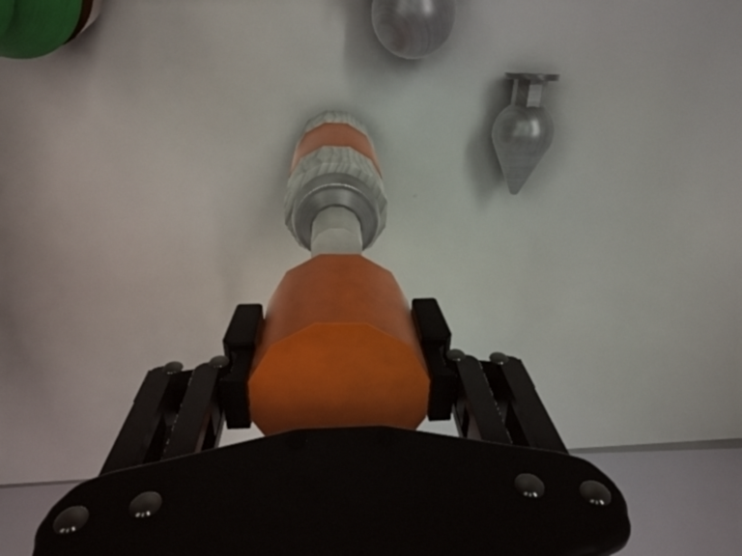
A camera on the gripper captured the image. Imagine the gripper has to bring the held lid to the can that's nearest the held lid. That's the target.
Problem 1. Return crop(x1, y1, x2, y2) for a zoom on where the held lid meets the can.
crop(180, 210, 460, 490)
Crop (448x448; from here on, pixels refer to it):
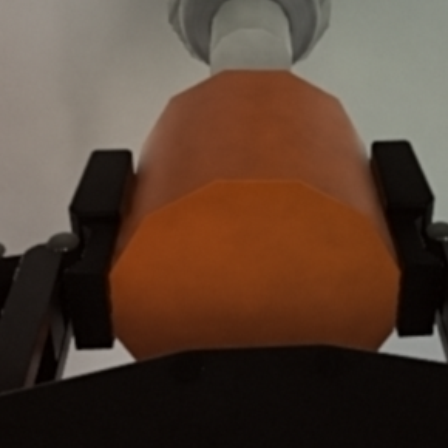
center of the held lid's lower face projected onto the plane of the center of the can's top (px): (253, 92)
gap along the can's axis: 30.2 mm
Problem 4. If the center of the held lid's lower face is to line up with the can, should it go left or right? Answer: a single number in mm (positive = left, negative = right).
0.4
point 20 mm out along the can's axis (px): (251, 113)
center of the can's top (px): (250, 66)
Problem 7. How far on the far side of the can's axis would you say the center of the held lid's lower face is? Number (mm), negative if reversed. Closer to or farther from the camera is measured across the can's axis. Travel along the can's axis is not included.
6.7
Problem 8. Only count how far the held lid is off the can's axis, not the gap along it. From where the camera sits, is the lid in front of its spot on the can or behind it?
behind
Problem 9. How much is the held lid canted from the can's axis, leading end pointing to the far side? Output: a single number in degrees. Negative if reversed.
6
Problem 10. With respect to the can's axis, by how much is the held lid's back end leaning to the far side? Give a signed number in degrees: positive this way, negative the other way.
-6
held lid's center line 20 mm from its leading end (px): (255, 228)
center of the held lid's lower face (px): (254, 170)
